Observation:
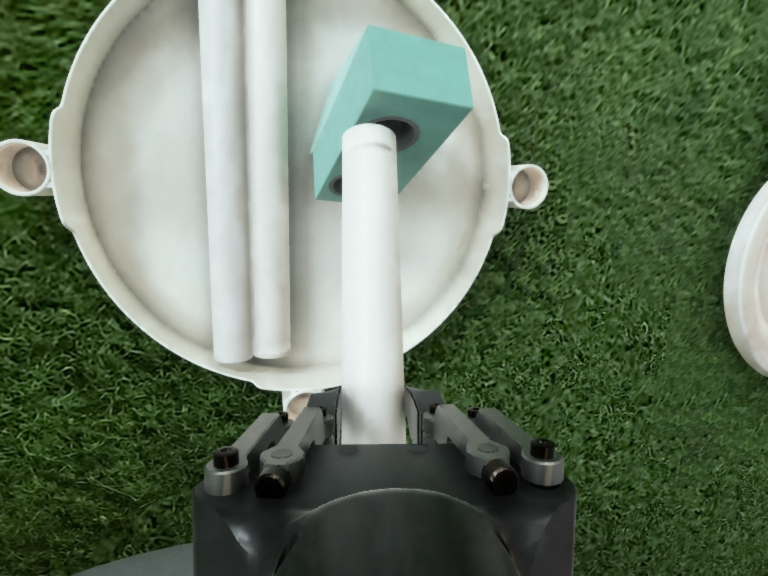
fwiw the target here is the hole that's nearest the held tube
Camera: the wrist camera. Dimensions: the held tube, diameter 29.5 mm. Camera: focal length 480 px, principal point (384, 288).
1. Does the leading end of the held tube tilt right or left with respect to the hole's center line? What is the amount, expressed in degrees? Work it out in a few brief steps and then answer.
Leading end at (369, 139)
50 mm back along its center line: (370, 223)
If it were straight, that would be at (375, 223)
The difference has a component of 5.5 px left
At about 1.93 px/mm, that's 5.5 / 1.93 = 2.8 mm
Its back end leans asin(2.8 / 50) = 3° that way, so its leading end points right
Answer: 3 deg right

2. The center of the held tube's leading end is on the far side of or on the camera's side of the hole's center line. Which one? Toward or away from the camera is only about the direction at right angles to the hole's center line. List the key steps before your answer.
Leading end at (369, 139), hole at (388, 136)
Gap along the axis ≈ 6.2 mm
Pushed straight in, it lands at (368, 129)
Its miss has a component of 8.7 px towards the camera
Scale that way ≈ 1.04 px/mm
Offset = 8.7 / 1.04 = 8.4 mm
Answer: camera's side

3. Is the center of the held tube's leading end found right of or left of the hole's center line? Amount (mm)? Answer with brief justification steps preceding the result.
Leading end at (369, 139), hole at (388, 136)
Gap along the axis ≈ 6.2 mm
Pushed straight in, it lands at (368, 129)
Its miss has a component of 19.3 px left
Scale that way ≈ 1.79 px/mm
Offset = 19.3 / 1.79 = 10.8 mm
Answer: 10.8 mm left
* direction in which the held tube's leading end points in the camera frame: [-0.02, -0.96, 0.27]
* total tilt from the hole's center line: 3 deg
